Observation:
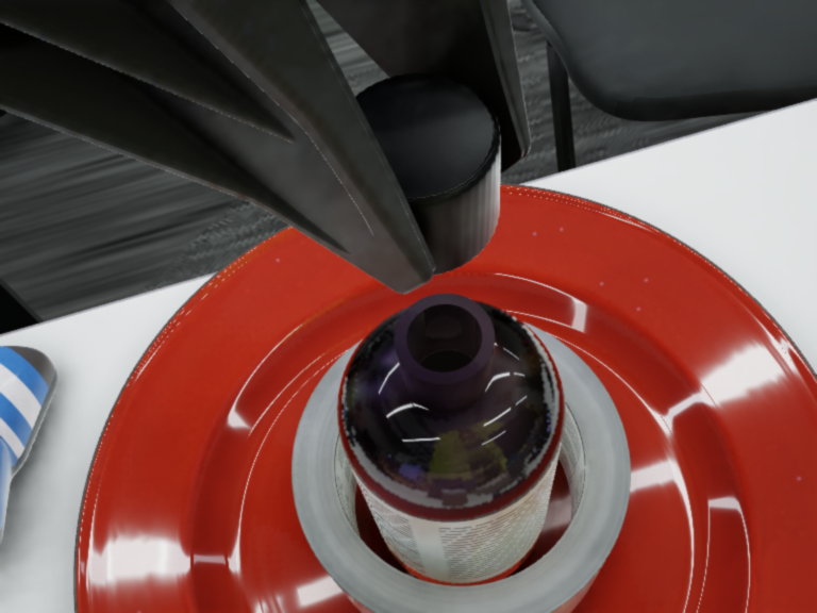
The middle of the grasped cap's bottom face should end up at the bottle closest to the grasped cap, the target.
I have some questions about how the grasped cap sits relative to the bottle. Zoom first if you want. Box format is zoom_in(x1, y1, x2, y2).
zoom_in(250, 50, 630, 430)
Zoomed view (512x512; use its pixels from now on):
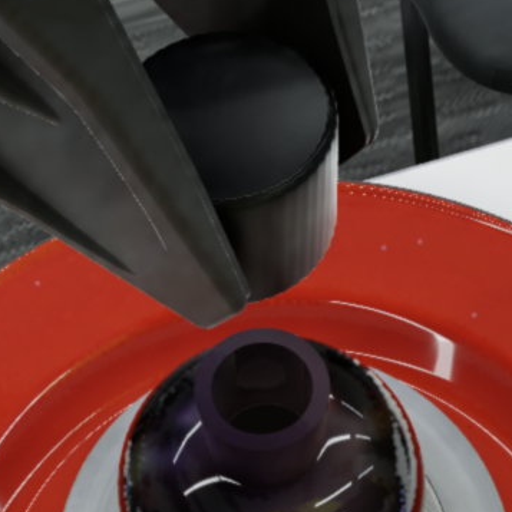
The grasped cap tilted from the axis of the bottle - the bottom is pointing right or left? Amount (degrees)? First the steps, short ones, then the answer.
Bottom at (232, 217)
20 mm back along its center line: (223, 116)
If it were straight, that would be at (221, 117)
The difference has a component of 2.2 px right
At about 8.79 px/mm, that's 2.2 / 8.79 = 0.3 mm
Its top leans asin(0.3 / 20) = 1° that way, so its bottom points left
Answer: left, 1°
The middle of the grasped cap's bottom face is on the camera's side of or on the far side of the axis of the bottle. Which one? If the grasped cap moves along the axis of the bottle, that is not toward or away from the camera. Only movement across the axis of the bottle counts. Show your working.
Bottom at (232, 217), bottle at (261, 387)
Gap along the axis ≈ 45.6 mm
Pushed straight on, it lands at (248, 377)
Its miss has a component of 10.9 px away from the camera
Scale that way ≈ 5.5 px/mm
Offset = 10.9 / 5.5 = 2.0 mm
Answer: far side
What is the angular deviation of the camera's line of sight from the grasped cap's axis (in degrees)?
35°
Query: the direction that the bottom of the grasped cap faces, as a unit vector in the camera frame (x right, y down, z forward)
[0.06, 0.48, 0.87]
